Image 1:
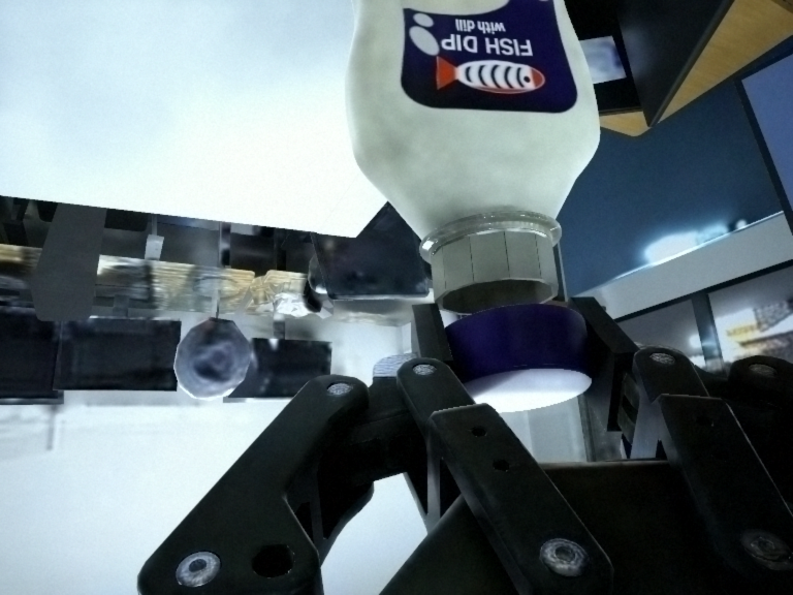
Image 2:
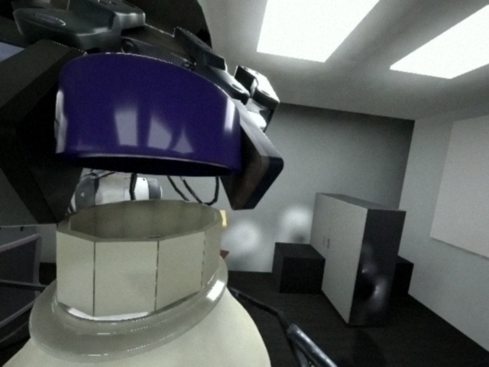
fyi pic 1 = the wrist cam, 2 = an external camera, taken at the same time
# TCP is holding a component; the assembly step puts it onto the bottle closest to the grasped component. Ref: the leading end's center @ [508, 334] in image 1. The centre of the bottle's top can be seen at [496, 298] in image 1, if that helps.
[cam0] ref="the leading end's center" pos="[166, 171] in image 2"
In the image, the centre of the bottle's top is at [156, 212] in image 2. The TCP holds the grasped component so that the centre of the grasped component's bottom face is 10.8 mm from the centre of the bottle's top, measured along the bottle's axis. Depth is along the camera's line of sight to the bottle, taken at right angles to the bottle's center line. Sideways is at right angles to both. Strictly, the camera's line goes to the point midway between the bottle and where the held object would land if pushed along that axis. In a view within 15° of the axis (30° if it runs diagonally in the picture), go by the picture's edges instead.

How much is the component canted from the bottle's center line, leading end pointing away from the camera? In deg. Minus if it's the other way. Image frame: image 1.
9
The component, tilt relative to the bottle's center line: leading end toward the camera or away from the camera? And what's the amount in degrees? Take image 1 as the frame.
9 degrees away
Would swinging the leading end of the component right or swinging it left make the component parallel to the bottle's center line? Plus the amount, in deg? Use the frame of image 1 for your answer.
1 degree right
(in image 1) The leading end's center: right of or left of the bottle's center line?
Right
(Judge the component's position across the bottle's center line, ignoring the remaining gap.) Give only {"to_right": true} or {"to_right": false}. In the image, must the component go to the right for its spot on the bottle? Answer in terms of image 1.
{"to_right": false}
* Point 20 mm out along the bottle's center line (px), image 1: [504, 368]
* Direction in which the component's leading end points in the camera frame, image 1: [-0.05, -0.89, 0.44]
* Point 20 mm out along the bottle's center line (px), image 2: [159, 135]
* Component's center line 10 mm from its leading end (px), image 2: [167, 134]
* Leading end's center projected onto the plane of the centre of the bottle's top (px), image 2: [164, 210]
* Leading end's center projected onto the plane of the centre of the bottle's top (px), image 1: [504, 296]
